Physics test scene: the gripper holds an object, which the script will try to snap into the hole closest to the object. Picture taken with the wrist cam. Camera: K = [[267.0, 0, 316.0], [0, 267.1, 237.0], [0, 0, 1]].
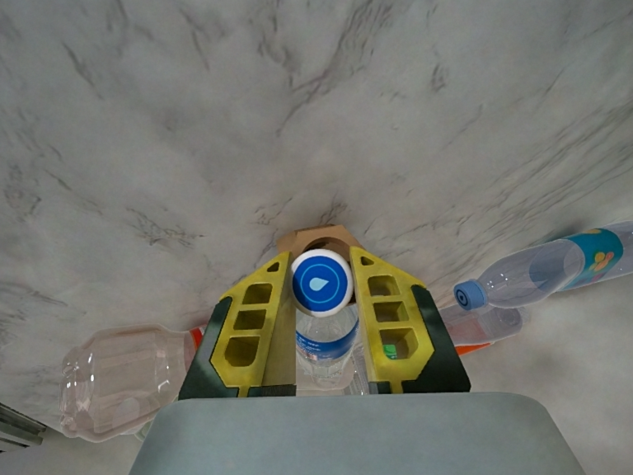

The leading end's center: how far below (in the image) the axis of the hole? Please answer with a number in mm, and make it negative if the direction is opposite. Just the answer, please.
10.3
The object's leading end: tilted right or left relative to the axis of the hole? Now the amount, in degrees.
8° right
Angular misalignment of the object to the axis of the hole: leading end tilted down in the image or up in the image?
Up
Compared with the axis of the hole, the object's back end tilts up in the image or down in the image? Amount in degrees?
15° down
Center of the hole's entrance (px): (328, 264)
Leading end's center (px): (321, 280)
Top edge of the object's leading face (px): (320, 249)
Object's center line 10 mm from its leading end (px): (320, 282)
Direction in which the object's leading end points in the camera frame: [0.07, 0.07, 0.99]
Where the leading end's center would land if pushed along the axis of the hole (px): (319, 283)
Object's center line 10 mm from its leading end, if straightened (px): (323, 276)
